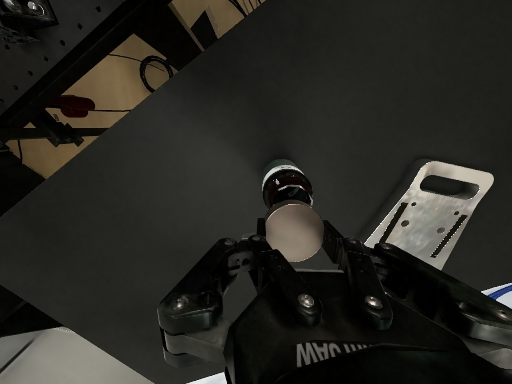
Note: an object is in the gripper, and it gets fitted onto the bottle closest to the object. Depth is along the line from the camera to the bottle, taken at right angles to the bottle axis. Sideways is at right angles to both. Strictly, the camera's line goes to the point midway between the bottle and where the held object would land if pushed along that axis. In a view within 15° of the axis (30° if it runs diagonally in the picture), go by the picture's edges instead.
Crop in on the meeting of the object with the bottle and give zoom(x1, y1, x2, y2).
zoom(220, 160, 330, 270)
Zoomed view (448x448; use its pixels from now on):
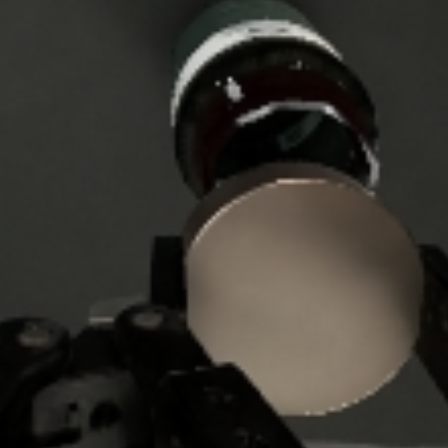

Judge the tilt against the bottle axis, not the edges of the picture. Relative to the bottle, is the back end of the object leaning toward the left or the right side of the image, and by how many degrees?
Toward the right side, 4 degrees

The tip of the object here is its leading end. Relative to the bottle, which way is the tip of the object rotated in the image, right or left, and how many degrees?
Left, 4 degrees

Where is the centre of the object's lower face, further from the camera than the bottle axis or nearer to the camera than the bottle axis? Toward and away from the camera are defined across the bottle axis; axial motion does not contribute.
further

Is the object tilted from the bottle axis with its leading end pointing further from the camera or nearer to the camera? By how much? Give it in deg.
11° further
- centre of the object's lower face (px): (286, 270)
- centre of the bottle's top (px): (291, 181)
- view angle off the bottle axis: 28°
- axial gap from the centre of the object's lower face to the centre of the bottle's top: 30.1 mm
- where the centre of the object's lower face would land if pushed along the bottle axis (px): (268, 210)
